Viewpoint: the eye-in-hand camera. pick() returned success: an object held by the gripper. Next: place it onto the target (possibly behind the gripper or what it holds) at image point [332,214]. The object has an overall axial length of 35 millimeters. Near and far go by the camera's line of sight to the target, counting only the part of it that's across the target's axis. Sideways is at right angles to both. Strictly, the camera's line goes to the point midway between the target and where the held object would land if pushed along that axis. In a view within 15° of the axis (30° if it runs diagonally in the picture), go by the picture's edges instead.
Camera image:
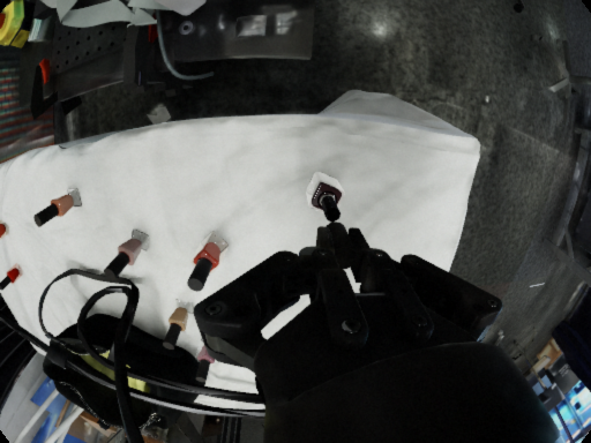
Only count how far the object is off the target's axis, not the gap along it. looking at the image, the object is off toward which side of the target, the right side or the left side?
the left side

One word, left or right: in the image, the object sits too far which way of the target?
left

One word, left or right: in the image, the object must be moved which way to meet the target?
right

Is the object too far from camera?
Yes

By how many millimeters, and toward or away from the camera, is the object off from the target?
3.3 mm away from the camera.
